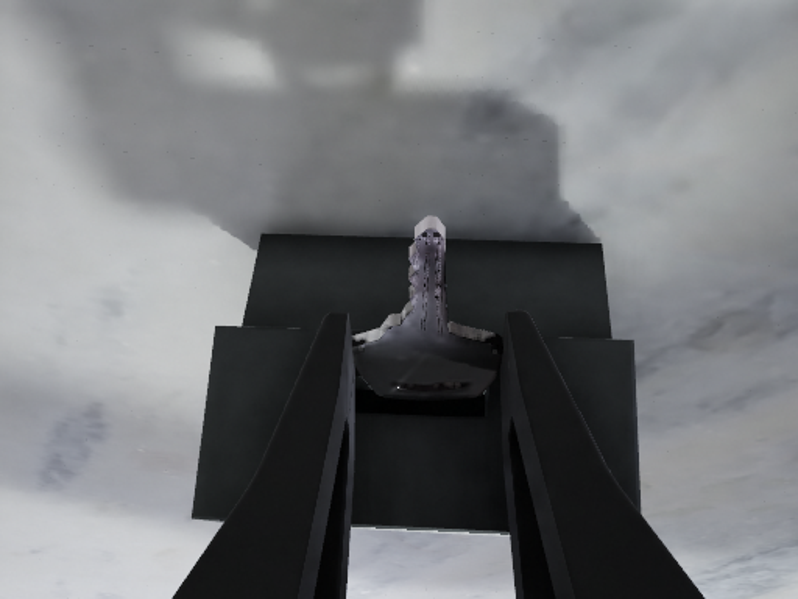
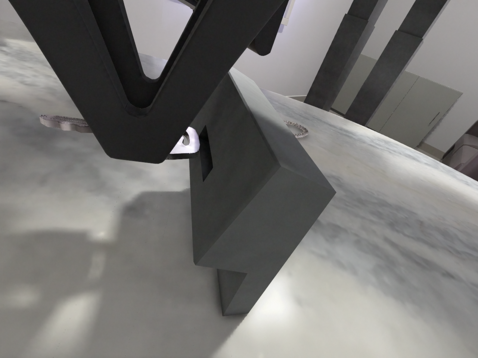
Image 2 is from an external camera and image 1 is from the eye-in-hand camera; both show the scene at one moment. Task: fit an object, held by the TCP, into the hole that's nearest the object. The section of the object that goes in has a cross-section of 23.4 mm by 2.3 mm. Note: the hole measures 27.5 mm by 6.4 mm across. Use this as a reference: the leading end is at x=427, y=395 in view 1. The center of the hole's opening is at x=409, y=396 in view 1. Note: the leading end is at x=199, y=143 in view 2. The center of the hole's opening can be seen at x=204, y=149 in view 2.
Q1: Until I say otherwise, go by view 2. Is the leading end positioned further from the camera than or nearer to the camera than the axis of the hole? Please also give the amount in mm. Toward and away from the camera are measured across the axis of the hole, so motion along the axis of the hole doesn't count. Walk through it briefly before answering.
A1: Leading end at x=199, y=143, hole at x=204, y=149
Gap along the axis ≈ 1.8 mm
Pushed straight in, it lands at x=203, y=145
Its miss has a component of 2.5 px further from the camera
Scale that way ≈ 0.89 px/mm
Offset = 2.5 / 0.89 = 2.8 mm
=> Further, 2.8 mm
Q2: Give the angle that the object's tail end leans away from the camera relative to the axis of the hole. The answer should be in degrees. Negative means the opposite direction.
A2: 9
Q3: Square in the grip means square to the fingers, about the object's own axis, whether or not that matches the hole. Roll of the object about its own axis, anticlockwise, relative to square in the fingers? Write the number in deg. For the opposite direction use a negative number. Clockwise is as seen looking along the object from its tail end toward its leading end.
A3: -2
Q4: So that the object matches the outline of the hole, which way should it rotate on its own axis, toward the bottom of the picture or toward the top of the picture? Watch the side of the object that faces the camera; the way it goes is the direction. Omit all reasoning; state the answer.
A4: Down
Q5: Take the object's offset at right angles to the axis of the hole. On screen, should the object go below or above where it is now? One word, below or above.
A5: below
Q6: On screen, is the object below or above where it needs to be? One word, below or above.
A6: above
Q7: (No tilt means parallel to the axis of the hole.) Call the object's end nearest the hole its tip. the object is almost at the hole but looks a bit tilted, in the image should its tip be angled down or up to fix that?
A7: its tip should be angled down.
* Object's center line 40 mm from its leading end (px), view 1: x=430, y=252
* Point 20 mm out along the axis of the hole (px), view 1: x=404, y=372
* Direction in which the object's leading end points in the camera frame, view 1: [0.02, 0.57, 0.82]
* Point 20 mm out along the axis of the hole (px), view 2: x=145, y=124
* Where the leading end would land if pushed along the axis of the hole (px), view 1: x=427, y=397
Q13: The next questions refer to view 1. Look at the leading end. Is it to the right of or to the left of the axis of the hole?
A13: Right
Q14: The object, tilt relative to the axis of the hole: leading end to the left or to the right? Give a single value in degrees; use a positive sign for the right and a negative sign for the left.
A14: -2
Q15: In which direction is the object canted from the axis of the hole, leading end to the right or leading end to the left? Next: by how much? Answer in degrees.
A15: Left, 2 degrees
